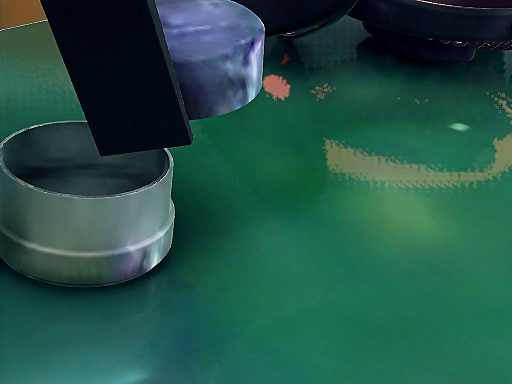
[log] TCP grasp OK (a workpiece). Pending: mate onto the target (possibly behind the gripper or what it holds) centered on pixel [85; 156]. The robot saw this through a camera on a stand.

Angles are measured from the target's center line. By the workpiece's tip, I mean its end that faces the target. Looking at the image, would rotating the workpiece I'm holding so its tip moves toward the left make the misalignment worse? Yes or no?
No
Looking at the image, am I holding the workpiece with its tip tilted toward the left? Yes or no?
No
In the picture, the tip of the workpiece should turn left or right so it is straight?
left
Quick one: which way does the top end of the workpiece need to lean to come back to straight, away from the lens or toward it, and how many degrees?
Away from the lens, 4.4°
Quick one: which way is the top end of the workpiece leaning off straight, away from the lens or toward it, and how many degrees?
Toward the lens, 4.4°
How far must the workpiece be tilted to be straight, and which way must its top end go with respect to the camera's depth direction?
4.4 degrees, top end away from the camera
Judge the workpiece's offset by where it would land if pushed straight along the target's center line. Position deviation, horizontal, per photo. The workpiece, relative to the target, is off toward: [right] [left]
Right
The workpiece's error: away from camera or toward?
Away from the camera.
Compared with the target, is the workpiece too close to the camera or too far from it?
Too far
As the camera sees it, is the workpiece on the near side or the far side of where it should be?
the far side
